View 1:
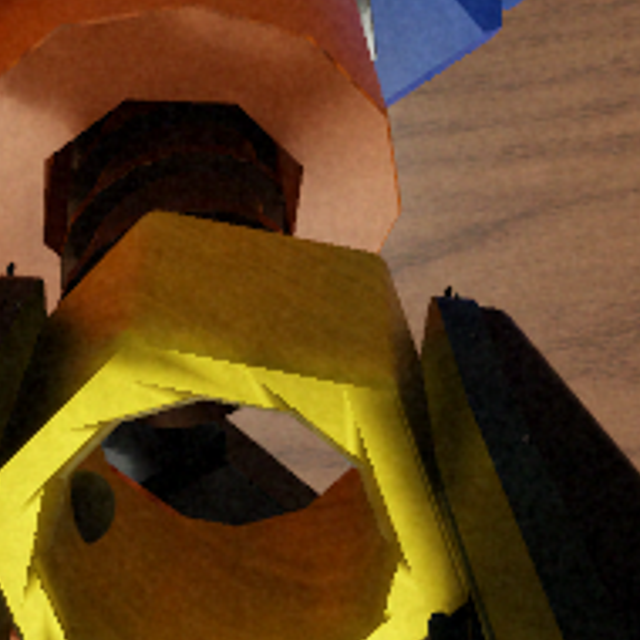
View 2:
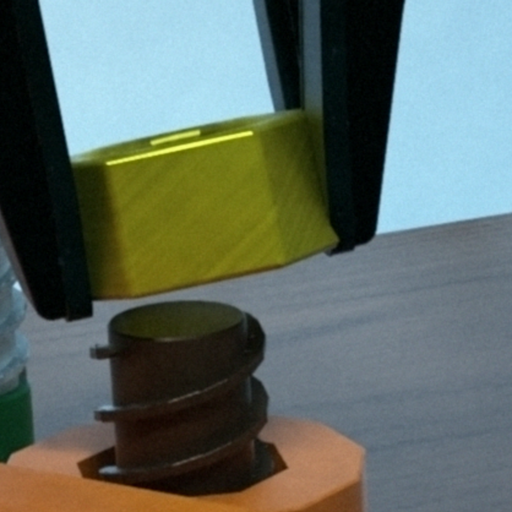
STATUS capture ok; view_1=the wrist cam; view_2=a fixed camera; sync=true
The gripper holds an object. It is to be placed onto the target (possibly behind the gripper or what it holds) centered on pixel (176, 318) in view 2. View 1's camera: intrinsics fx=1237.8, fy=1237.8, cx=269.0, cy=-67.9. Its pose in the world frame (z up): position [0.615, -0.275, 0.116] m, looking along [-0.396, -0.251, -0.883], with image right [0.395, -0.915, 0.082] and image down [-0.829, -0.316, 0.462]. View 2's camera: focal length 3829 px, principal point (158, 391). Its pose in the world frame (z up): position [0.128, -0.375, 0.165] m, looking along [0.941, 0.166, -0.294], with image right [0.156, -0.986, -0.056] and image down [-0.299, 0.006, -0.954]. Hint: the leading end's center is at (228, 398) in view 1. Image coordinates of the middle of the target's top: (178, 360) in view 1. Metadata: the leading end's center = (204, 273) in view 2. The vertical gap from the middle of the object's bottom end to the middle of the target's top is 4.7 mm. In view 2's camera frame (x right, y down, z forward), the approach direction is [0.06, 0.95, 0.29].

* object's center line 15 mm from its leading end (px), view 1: (216, 543)
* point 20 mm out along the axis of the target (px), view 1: (183, 593)
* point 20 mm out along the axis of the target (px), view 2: (166, 148)
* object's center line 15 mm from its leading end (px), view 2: (178, 145)
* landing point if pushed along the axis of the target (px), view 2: (207, 312)
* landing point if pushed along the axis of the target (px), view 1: (225, 351)
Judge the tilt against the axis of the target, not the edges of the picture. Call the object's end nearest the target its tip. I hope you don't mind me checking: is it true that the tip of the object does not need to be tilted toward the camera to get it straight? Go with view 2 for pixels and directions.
Yes
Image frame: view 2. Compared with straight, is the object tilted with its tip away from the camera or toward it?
It's tilted with its tip toward the camera.
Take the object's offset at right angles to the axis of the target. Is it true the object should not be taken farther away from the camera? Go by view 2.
Yes
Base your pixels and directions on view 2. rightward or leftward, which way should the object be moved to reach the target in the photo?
leftward
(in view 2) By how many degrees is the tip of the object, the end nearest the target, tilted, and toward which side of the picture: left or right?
9° to the right
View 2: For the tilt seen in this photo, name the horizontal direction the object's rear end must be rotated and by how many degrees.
Right, 9°
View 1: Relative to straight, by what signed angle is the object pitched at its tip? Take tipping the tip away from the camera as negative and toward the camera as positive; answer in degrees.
-12°
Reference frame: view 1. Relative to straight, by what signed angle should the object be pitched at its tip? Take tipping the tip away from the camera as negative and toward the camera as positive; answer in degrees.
+12°
